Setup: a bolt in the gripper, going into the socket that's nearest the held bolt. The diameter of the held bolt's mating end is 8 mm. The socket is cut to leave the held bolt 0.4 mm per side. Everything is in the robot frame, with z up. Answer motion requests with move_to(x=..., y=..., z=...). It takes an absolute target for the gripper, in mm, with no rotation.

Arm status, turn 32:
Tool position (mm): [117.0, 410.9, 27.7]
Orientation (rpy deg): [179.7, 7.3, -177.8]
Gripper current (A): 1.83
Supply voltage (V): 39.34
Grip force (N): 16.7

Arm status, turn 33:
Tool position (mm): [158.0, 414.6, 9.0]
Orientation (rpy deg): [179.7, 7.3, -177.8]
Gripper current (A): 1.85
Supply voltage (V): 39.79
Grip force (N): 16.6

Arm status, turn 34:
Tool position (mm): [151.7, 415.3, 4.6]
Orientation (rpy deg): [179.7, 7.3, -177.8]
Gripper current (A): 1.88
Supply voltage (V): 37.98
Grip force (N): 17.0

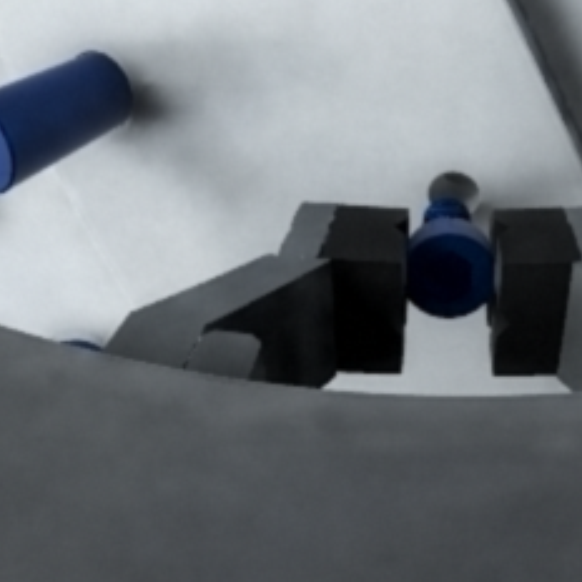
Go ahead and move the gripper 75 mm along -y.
move_to(x=151.7, y=340.3, z=4.6)

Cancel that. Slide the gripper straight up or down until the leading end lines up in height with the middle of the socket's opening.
move_to(x=151.7, y=415.3, z=0.0)

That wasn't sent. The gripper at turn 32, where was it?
[117.0, 410.9, 27.7]

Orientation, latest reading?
[179.7, 7.3, -177.8]
